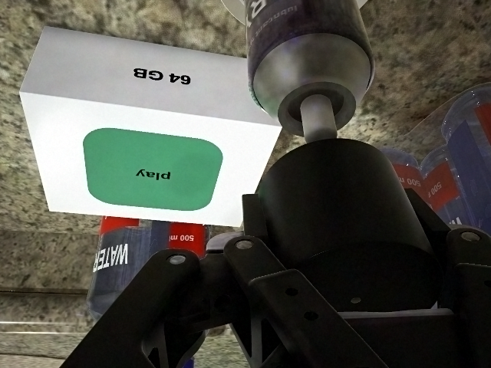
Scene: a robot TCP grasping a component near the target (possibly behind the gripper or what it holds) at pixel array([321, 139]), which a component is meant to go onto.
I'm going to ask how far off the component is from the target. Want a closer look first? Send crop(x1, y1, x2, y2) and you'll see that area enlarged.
crop(190, 80, 470, 360)
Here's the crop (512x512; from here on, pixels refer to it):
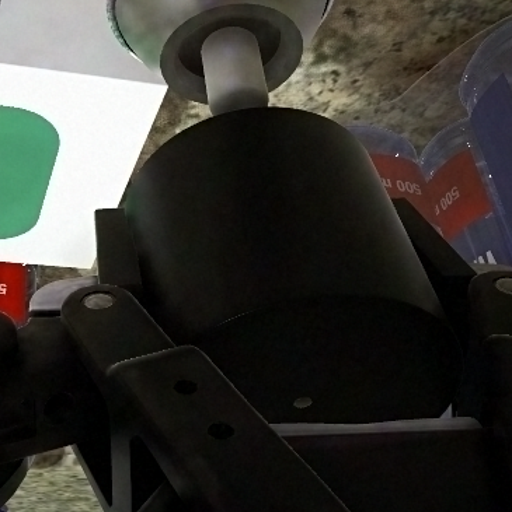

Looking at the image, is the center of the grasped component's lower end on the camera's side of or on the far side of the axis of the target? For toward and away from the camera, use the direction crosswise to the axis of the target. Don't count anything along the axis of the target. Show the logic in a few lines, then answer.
Leading end at [248, 208], target at [239, 108]
Gap along the axis ≈ 14.4 mm
Pushed straight on, it lands at [239, 153]
Its miss has a component of 44.4 px away from the camera
Scale that way ≈ 2.99 px/mm
Offset = 44.4 / 2.99 = 14.8 mm
Answer: far side

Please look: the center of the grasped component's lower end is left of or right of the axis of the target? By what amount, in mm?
left, 1.6 mm

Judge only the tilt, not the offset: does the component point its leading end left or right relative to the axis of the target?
left

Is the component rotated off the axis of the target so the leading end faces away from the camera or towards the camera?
away
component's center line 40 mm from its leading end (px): [293, 369]
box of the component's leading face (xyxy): [124, 106, 375, 292]
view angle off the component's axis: 44°
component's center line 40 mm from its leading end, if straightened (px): [280, 396]
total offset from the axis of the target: 14.9 mm
